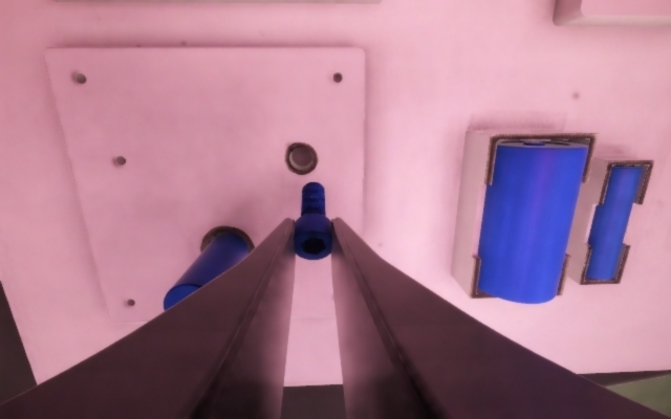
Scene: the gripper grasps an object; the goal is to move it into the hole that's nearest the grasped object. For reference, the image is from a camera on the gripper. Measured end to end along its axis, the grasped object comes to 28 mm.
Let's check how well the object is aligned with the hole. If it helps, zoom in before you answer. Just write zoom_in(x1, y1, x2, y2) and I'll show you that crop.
zoom_in(240, 90, 400, 250)
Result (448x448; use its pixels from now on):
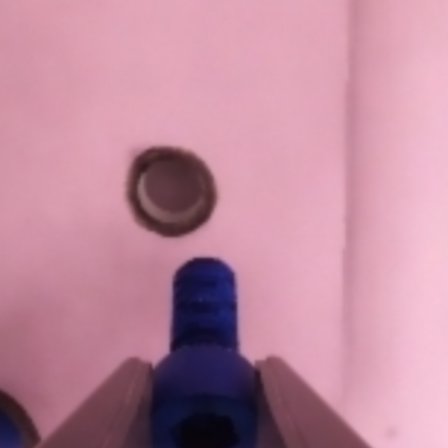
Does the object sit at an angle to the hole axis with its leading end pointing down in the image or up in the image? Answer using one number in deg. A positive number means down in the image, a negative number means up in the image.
-23
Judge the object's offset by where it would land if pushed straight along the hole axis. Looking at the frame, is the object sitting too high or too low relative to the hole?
Too low
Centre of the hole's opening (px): [170, 192]
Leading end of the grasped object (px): [204, 280]
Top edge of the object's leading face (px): [203, 253]
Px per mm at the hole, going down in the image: 7.3
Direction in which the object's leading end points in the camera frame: [-0.05, -0.64, 0.77]
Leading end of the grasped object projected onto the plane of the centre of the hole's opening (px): [206, 262]
